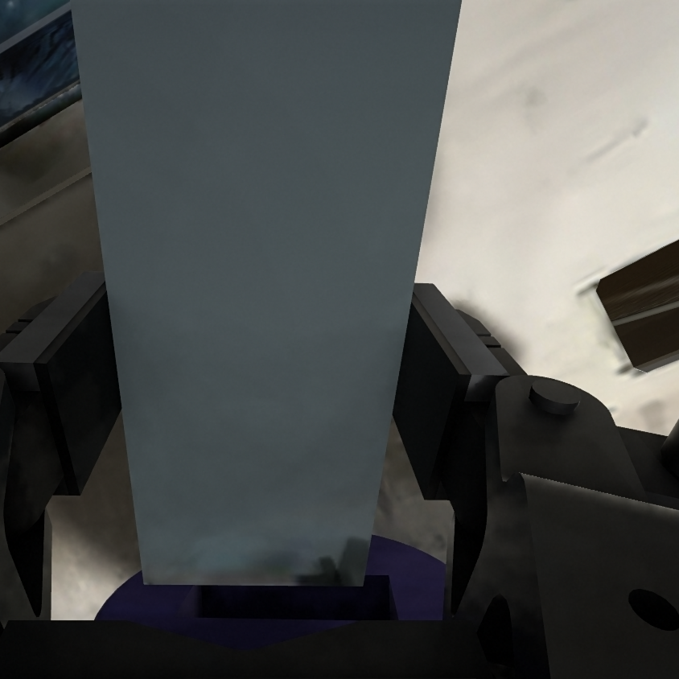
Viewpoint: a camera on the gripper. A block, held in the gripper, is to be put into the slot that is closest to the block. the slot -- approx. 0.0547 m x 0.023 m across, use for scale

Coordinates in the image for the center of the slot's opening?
[288, 594]
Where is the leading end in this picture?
[255, 554]
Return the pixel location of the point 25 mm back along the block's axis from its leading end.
[257, 472]
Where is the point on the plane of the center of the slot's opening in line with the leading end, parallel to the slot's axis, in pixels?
[258, 609]
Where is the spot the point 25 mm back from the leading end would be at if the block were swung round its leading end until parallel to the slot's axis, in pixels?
[251, 454]
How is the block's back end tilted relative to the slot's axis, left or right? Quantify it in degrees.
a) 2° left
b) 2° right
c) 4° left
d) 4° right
d
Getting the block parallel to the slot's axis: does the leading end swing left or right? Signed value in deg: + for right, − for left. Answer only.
4
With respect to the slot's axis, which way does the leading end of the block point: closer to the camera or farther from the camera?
Farther
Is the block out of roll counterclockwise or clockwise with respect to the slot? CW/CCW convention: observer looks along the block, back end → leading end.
Counterclockwise
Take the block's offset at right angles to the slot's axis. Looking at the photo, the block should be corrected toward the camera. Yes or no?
No
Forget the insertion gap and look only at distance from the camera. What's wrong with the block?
Too close to the camera.
